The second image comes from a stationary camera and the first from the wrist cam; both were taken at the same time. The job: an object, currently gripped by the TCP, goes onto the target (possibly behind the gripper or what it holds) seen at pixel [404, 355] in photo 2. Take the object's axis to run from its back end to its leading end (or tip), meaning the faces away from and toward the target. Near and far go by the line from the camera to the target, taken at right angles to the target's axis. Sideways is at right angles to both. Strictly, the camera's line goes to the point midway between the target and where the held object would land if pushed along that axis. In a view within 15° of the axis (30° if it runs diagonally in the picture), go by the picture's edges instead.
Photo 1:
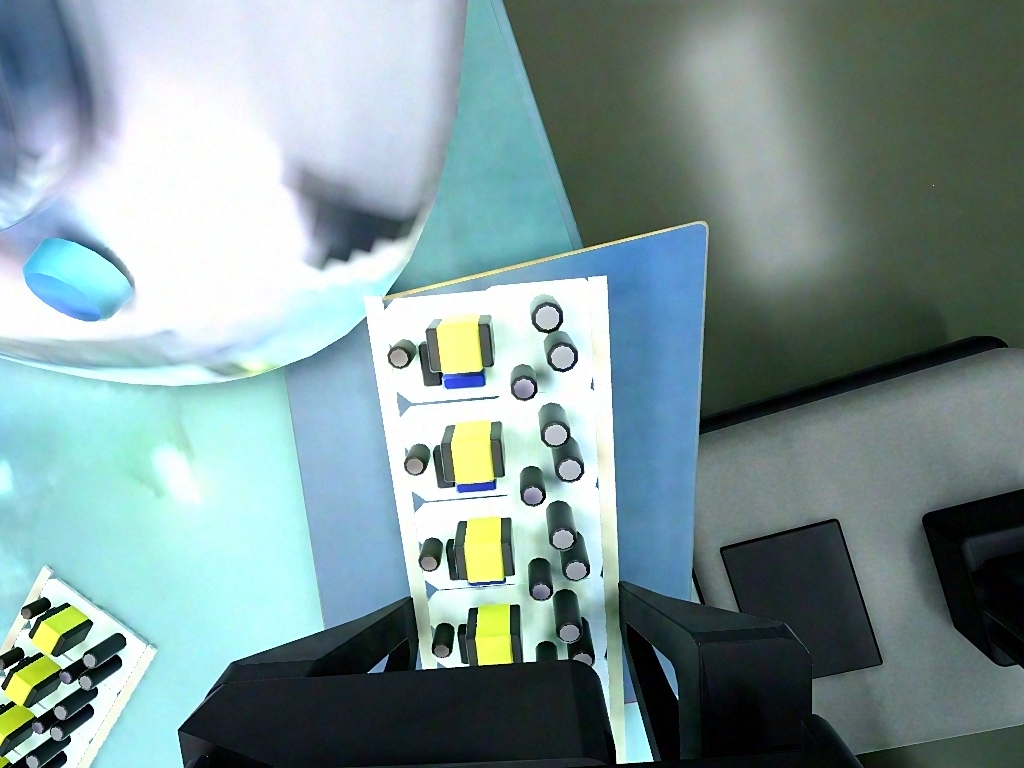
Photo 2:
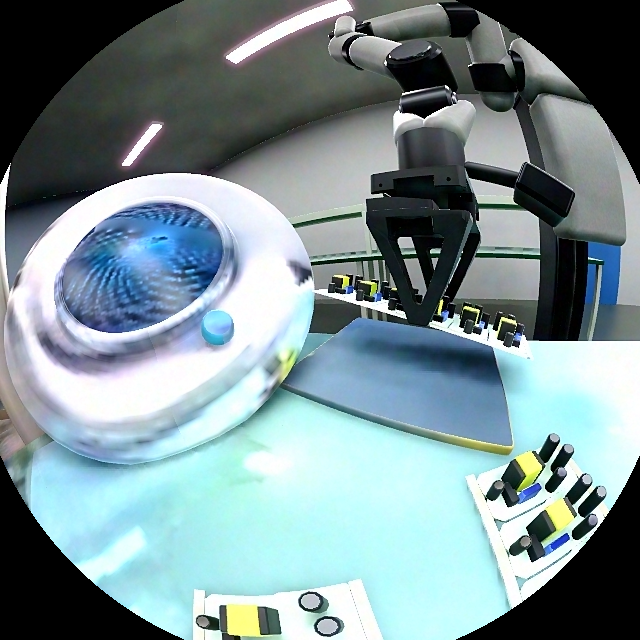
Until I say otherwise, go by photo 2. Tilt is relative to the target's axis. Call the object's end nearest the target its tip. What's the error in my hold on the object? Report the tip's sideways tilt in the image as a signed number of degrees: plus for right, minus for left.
-13°
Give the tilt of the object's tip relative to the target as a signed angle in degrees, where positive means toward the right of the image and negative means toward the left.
-13°
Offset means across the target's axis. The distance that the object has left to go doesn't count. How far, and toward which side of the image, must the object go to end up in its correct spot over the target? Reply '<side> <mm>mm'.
left 14mm
